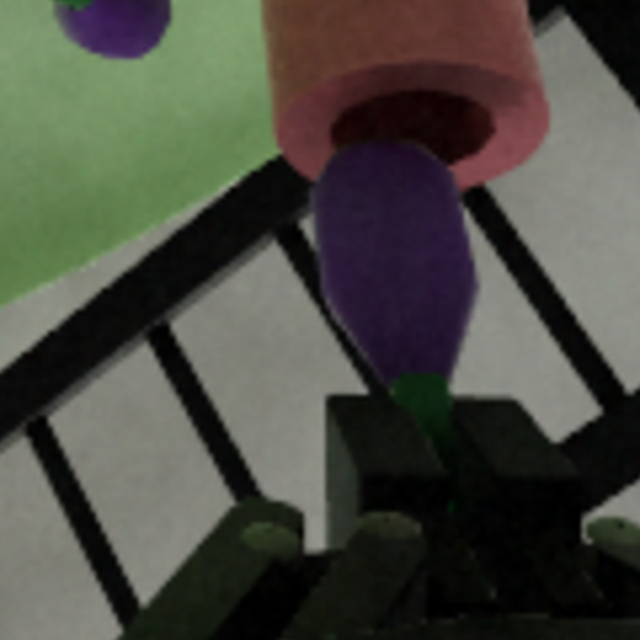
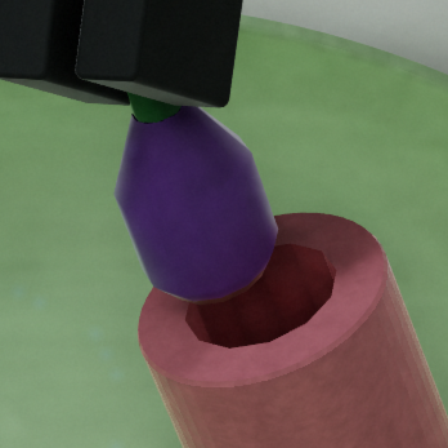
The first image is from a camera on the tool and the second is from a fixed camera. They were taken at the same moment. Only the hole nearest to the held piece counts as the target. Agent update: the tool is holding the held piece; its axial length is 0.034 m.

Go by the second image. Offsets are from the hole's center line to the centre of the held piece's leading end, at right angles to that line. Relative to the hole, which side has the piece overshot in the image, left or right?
Left
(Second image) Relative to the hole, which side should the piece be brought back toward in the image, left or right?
Right
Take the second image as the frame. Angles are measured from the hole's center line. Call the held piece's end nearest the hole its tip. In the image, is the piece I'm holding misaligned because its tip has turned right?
No
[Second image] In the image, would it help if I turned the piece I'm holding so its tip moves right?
Yes
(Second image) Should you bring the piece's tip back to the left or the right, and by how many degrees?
The right, 2°
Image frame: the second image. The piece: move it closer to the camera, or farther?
Closer
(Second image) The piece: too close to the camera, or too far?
Too far
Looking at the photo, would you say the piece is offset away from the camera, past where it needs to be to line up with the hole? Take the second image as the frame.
Yes
